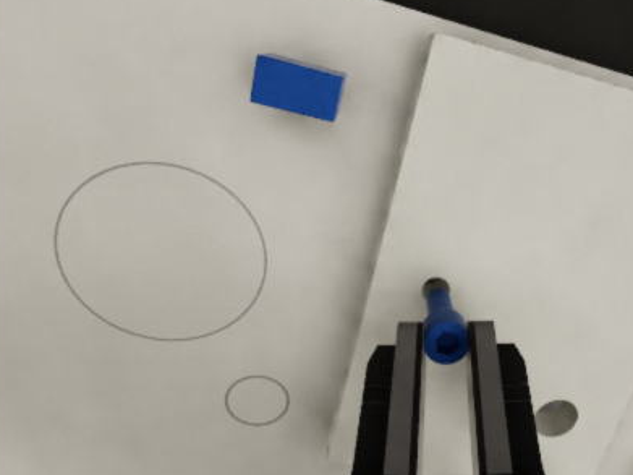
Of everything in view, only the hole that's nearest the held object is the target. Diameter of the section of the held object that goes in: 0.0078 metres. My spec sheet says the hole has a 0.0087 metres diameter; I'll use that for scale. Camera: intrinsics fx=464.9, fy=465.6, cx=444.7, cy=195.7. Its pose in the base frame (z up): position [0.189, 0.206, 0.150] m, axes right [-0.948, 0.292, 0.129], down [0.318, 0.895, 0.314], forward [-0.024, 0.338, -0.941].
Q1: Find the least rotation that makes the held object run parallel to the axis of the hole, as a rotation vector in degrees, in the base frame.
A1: [-6, 0, 0]
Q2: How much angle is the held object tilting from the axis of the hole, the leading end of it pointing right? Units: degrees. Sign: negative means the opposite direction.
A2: 0
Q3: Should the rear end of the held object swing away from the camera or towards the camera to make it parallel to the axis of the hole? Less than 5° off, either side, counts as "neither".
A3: Away
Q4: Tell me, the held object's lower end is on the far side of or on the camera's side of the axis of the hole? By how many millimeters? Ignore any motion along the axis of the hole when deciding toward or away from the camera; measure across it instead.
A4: Far side, 1.5 mm
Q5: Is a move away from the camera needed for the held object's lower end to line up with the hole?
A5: No
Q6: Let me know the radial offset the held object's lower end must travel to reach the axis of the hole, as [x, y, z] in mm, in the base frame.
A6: [-0.1, -1.5, 0.0]
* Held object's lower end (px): [438, 299]
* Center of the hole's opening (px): [435, 290]
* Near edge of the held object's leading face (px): [435, 287]
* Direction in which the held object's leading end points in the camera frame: [-0.10, -0.21, 0.97]
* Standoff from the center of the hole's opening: 2.8 mm
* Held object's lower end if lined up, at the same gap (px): [436, 295]
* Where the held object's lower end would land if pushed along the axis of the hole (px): [437, 294]
